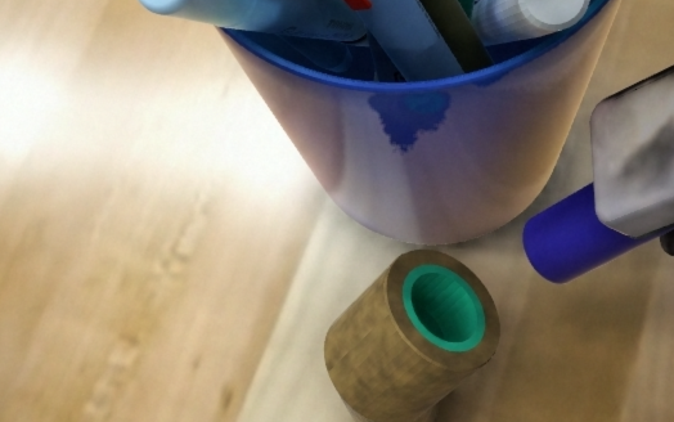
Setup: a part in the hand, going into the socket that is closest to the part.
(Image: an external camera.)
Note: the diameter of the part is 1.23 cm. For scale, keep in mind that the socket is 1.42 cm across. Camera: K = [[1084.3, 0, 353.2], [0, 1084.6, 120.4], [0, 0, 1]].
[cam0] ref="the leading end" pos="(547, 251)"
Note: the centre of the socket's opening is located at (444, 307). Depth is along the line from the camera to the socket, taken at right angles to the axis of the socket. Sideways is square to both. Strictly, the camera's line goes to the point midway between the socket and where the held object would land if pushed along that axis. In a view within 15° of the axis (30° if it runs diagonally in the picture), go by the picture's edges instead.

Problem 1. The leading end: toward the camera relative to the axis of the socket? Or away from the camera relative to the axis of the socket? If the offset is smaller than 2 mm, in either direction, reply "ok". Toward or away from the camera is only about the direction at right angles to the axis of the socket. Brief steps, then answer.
Leading end at (547, 251), socket at (444, 307)
Gap along the axis ≈ 24.2 mm
Pushed straight in, it lands at (468, 319)
Its miss has a component of 10.6 px away from the camera
Scale that way ≈ 3.81 px/mm
Offset = 10.6 / 3.81 = 2.8 mm
So: Away
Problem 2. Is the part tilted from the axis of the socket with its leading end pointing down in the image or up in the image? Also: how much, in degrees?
Up, 10°
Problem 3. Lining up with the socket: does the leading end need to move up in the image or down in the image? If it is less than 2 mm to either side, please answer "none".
Up
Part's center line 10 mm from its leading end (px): (591, 227)
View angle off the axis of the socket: 46°
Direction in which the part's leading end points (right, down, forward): [-0.60, 0.47, 0.65]
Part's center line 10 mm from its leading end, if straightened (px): (584, 219)
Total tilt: 10°
